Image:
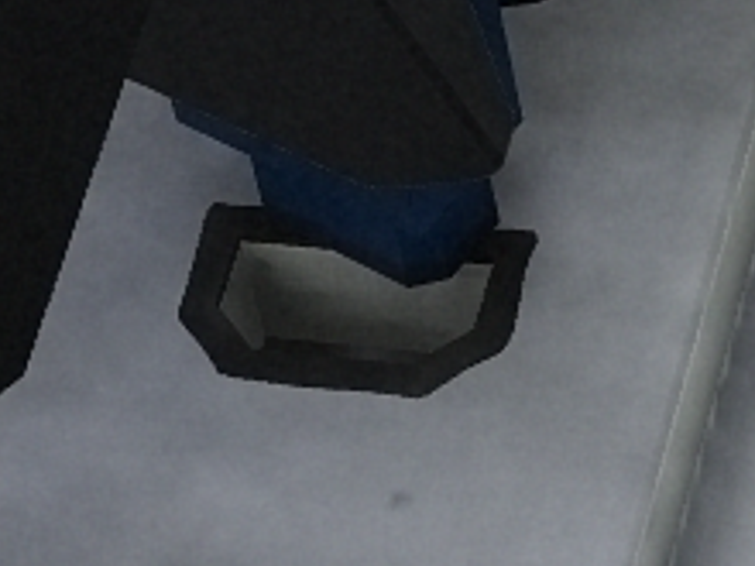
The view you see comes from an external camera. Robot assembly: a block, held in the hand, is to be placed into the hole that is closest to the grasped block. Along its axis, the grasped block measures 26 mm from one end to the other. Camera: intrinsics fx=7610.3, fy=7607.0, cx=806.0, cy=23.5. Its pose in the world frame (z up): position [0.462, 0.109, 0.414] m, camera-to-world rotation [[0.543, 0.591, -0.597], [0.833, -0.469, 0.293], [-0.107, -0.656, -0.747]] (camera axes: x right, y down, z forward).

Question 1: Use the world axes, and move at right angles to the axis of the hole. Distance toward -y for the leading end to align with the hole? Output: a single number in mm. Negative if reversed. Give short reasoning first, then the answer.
Move to the right ≈ -2.9 mm, along [0.35, 0.94, 0.00]
Move away from the viewer ≈ -6.5 mm, along [-0.94, 0.35, 0.00]
y: -2.9 × 0.94 + -6.5 × 0.35 = -5.0 mm
=> 5.0
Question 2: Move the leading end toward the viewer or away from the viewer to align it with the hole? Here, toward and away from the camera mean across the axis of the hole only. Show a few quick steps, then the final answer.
Leading end at (371, 213), hole at (349, 299)
Gap along the axis ≈ 0.8 mm
Pushed straight in, it lands at (372, 220)
Its miss has a component of 71.2 px away from the viewer
Scale that way ≈ 11.02 px/mm
Offset = 71.2 / 11.02 = 6.5 mm
=> Toward
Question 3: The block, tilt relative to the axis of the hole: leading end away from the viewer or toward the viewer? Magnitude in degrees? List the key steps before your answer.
If it were straight, the block would be seen about 41° from end-on
It's seen about 40° from end-on
Its rear end leans 41 - 40 = 1° toward the viewer, so its leading end points away from the viewer
=> Away, 1°
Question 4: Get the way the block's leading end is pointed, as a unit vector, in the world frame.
[-0.01, 0.00, -1.00]
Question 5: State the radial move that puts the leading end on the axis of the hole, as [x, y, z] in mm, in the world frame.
[5.0, -4.9, 0.0]
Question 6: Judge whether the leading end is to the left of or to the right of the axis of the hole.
Right
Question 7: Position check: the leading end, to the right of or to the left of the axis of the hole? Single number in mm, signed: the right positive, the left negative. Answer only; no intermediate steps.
2.9
